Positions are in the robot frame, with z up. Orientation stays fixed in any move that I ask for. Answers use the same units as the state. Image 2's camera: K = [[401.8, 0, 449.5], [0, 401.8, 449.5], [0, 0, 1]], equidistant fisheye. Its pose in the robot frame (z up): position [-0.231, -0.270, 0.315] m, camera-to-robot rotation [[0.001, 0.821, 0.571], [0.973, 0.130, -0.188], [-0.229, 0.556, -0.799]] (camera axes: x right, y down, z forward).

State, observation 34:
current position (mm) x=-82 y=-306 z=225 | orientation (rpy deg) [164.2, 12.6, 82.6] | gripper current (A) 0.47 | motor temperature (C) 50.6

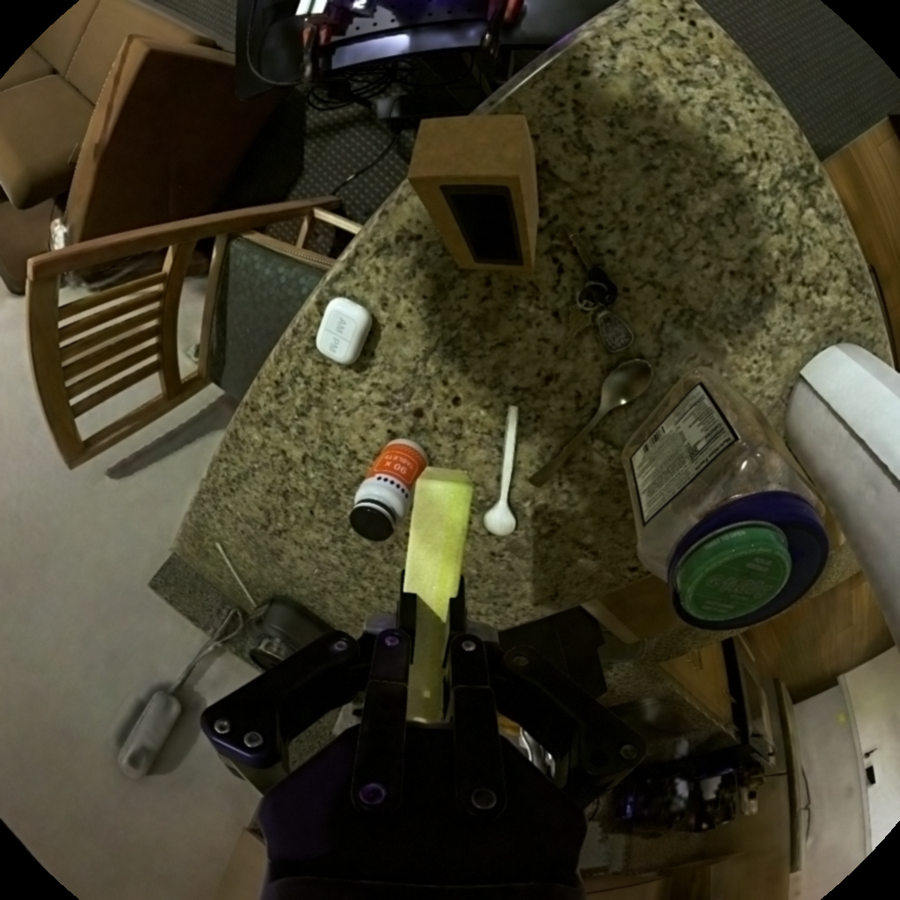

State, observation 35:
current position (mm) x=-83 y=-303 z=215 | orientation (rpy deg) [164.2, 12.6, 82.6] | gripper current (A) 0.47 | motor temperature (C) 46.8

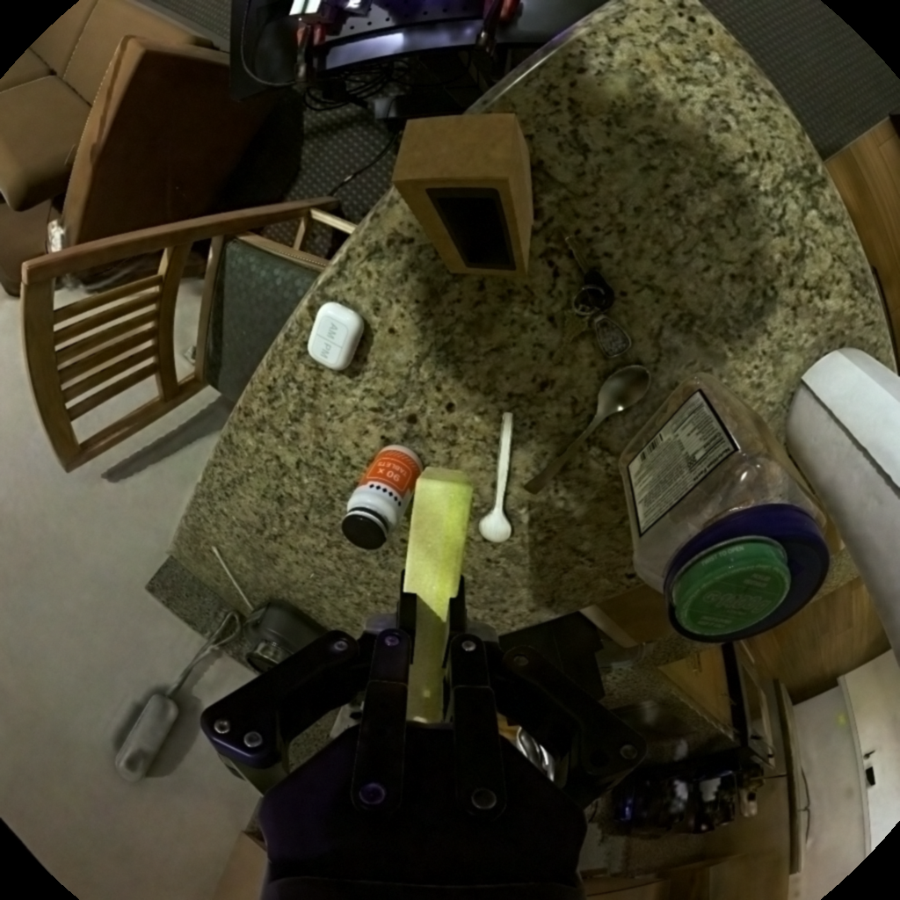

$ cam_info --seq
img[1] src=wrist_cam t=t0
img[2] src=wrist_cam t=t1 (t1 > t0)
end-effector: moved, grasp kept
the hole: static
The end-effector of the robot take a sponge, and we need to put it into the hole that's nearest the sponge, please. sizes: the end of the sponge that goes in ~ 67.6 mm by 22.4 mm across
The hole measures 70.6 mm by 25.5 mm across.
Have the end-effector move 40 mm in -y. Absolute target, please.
x=-83 y=-343 z=215
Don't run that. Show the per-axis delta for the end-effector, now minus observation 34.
x=-1 y=3 z=-10
